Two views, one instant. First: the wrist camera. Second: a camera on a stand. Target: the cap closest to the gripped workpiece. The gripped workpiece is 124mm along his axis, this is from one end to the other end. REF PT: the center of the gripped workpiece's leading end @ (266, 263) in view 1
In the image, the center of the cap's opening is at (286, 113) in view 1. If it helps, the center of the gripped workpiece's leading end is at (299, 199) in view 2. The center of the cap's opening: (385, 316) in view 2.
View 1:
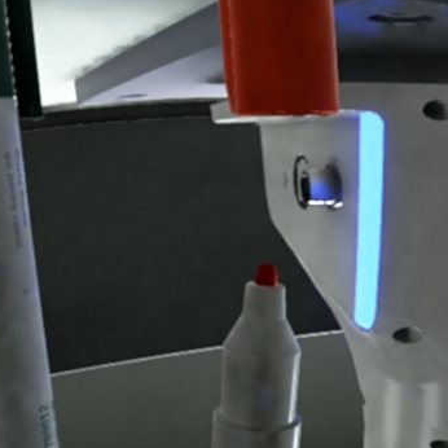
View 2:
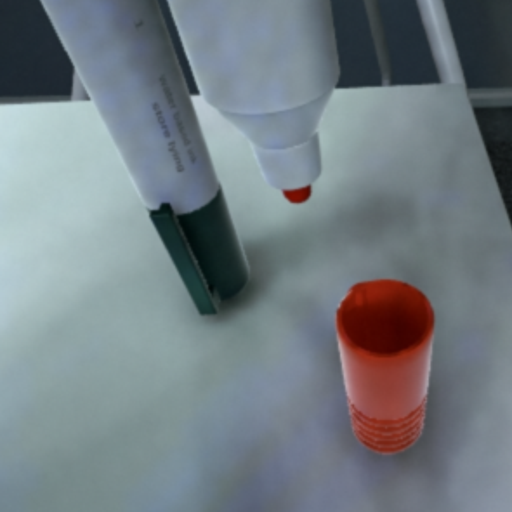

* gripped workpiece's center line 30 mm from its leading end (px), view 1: (257, 414)
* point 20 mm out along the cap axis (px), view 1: (294, 230)
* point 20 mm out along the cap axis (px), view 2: (383, 236)
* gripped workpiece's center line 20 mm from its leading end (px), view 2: (261, 38)
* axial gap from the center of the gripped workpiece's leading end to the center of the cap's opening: 27.2 mm
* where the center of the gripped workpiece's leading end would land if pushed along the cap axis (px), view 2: (322, 318)
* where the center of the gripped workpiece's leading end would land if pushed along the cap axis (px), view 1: (256, 116)
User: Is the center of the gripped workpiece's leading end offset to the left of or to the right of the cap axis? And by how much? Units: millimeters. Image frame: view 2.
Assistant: left, 10.4 mm
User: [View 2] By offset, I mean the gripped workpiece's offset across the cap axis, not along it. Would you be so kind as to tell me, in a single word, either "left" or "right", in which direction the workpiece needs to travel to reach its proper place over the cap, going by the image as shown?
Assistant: right
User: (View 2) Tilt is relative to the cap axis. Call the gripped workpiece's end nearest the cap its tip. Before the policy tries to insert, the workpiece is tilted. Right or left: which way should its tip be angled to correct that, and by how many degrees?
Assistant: Left, 2.5 degrees
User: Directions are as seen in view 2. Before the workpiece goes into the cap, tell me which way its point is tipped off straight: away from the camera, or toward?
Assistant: Toward
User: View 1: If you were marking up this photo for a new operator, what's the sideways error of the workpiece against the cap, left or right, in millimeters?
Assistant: Left, 5.1 mm
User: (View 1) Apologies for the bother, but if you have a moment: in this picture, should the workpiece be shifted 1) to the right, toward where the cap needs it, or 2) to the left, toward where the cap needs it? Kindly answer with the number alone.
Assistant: 1
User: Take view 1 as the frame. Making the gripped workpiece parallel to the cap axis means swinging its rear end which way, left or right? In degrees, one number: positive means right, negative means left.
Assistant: 5.9
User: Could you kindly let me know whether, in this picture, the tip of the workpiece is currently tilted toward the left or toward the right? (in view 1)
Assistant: The tip is tilted toward the right.
